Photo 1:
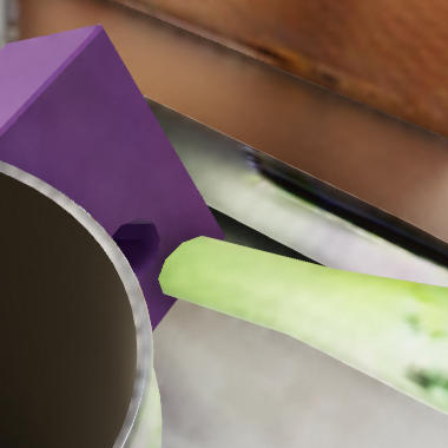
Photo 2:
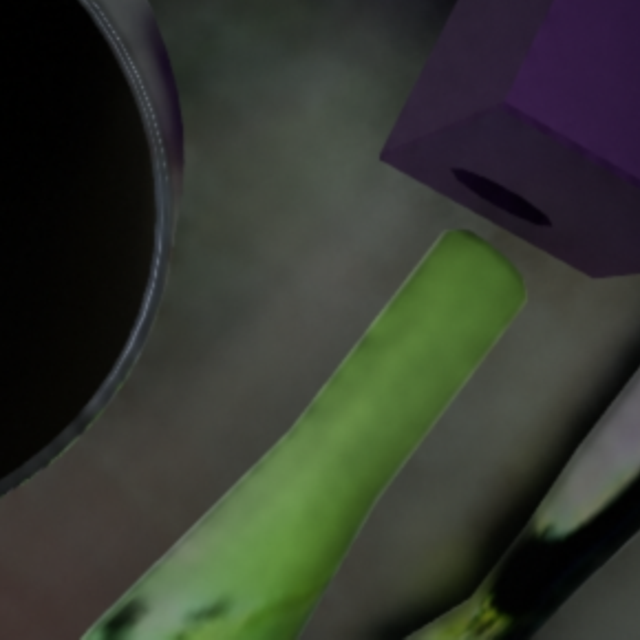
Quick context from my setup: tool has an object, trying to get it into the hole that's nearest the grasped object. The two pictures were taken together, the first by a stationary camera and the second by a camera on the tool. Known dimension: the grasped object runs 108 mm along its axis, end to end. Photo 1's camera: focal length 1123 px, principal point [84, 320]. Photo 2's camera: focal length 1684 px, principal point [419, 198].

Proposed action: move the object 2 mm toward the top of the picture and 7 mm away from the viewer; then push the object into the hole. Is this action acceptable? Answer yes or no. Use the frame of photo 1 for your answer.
No. That move goes the wrong way. Swing the object's rear end 9.3 deg toward the top of the picture and 6.9 deg away from the viewer, pivoting on its leading end. Shift the object 2 mm toward the top of the picture and 7 mm toward the viewer. Then guide it straight in.
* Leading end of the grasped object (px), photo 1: [181, 264]
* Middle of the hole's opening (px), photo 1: [131, 251]
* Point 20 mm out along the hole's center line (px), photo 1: [235, 253]
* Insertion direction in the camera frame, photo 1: [-0.66, -0.06, 0.75]
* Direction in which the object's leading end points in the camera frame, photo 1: [-0.55, -0.22, 0.80]
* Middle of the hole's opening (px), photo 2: [501, 197]
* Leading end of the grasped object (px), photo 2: [497, 251]
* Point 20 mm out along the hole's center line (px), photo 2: [415, 375]
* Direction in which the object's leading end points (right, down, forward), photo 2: [0.60, -0.77, 0.21]
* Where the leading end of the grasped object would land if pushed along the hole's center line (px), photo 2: [512, 219]
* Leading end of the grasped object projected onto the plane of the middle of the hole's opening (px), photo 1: [163, 263]
